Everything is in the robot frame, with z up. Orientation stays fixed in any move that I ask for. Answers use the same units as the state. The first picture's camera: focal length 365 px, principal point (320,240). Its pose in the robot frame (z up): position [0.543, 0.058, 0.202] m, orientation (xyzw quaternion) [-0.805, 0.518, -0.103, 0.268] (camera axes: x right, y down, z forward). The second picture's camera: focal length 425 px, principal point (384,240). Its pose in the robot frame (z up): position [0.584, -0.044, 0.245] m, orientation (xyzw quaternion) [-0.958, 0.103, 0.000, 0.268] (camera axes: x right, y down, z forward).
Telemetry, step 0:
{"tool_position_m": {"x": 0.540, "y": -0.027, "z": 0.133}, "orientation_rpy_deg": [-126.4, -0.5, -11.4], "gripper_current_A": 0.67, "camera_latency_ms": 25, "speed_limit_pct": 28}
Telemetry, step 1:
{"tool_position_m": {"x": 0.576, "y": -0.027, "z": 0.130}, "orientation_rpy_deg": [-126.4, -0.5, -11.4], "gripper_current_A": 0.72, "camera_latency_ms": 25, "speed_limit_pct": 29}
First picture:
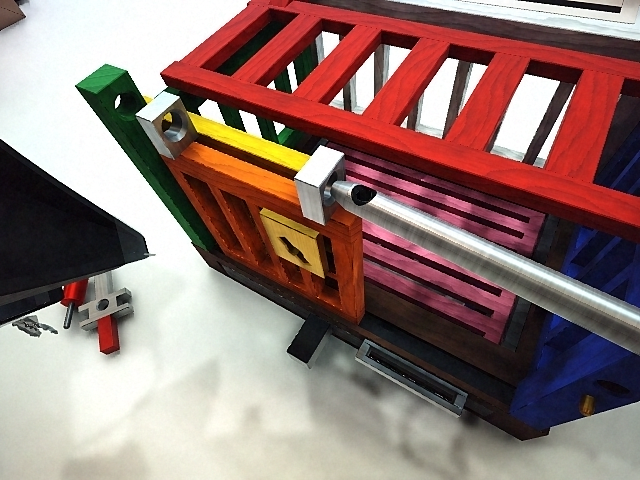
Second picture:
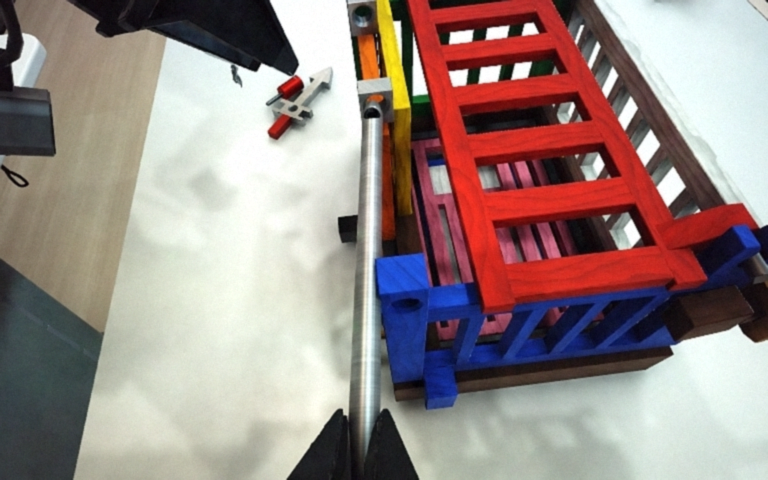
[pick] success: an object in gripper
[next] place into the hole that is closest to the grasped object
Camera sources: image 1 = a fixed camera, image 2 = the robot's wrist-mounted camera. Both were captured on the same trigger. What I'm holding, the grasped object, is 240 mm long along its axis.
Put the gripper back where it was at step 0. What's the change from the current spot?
{"x": -0.036, "y": 0.000, "z": 0.003}

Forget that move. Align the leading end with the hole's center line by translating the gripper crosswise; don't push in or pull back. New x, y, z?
{"x": 0.577, "y": -0.027, "z": 0.128}
